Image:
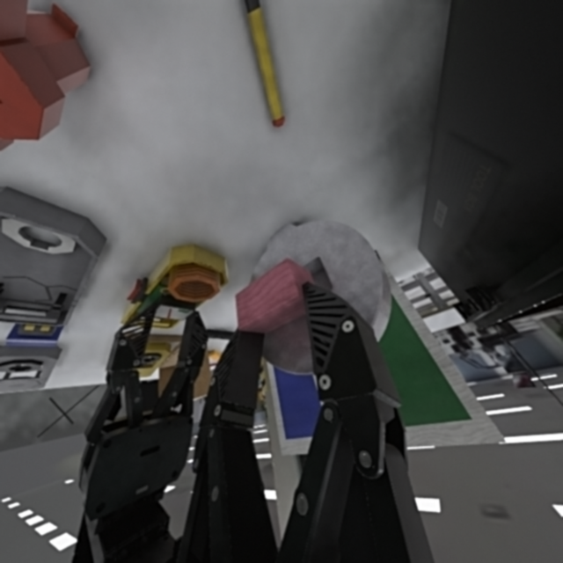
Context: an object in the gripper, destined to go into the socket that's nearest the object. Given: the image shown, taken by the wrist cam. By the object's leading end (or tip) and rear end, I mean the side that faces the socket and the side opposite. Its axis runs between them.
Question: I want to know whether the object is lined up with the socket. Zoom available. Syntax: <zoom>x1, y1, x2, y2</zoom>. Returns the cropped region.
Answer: <zoom>210, 200, 390, 380</zoom>
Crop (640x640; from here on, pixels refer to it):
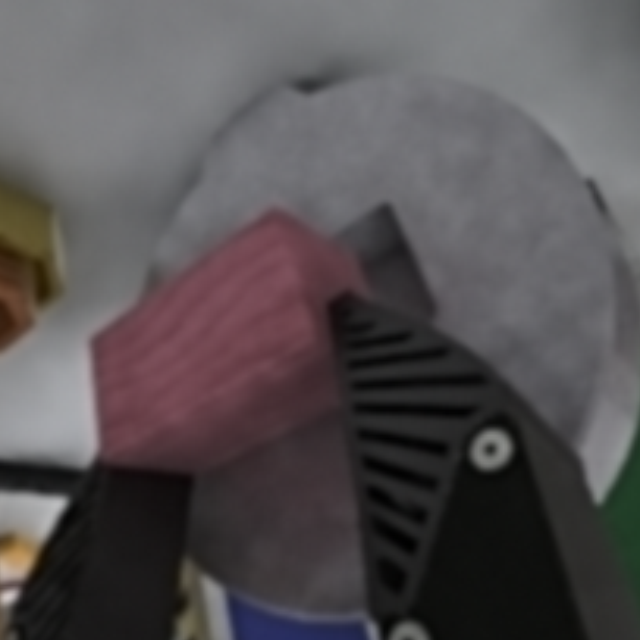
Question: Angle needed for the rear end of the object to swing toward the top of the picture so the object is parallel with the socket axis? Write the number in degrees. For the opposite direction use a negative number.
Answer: 1
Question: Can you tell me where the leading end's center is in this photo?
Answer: (274, 368)
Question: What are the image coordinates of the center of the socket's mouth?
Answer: (305, 316)
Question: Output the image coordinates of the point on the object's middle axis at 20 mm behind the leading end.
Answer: (223, 351)
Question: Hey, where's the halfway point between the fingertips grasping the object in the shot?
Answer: (251, 375)
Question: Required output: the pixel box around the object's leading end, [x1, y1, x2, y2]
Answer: [178, 253, 403, 476]
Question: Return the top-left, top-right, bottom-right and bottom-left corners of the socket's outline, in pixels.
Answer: (204, 317), (388, 198), (440, 314), (227, 426)
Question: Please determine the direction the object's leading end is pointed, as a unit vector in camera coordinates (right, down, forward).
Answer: [0.63, 0.29, 0.72]
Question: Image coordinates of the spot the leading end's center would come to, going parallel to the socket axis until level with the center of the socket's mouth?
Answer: (282, 371)
